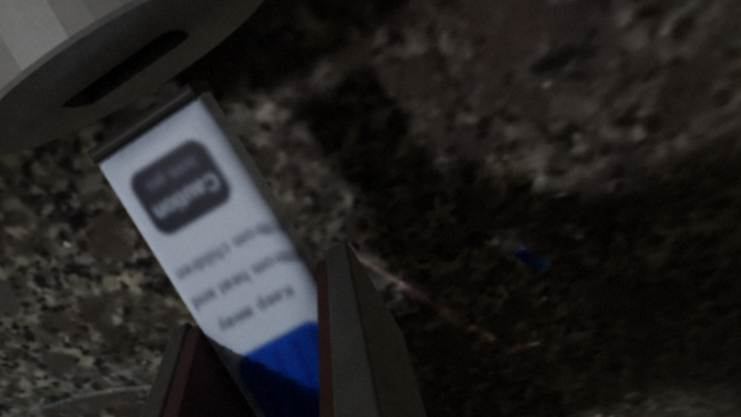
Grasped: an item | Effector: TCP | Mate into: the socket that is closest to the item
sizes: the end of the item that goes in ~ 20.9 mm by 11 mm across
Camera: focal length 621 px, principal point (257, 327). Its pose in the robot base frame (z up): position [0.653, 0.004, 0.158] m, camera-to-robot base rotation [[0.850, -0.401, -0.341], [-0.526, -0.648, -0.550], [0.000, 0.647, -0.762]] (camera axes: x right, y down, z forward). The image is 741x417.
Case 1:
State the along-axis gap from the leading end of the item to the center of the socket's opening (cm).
0.78 cm

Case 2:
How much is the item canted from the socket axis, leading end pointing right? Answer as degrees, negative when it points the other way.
-1

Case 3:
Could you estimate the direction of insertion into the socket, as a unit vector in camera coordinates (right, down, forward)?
[-0.49, -0.84, -0.23]

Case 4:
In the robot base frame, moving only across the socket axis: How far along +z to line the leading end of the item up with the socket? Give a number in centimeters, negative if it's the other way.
-0.32

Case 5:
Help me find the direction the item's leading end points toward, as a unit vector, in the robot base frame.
[-0.01, 0.93, -0.35]

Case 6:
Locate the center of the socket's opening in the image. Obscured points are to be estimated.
(126, 70)

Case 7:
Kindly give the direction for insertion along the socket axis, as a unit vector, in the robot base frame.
[0.00, 0.93, -0.37]

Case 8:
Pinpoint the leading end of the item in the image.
(147, 115)

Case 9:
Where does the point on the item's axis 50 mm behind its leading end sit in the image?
(303, 378)

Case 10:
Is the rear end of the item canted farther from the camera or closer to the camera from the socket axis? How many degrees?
Farther, 1 degree

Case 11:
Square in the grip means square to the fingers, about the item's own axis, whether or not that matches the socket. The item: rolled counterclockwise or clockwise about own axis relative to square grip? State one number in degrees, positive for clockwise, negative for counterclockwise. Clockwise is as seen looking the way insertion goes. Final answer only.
-1

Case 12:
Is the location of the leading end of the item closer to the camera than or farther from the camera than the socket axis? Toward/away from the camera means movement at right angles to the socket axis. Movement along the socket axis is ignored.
Closer

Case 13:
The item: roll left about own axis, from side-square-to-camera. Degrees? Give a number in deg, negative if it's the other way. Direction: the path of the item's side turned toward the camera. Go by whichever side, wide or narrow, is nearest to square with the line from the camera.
20

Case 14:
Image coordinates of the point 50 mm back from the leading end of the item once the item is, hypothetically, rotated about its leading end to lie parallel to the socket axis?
(300, 382)
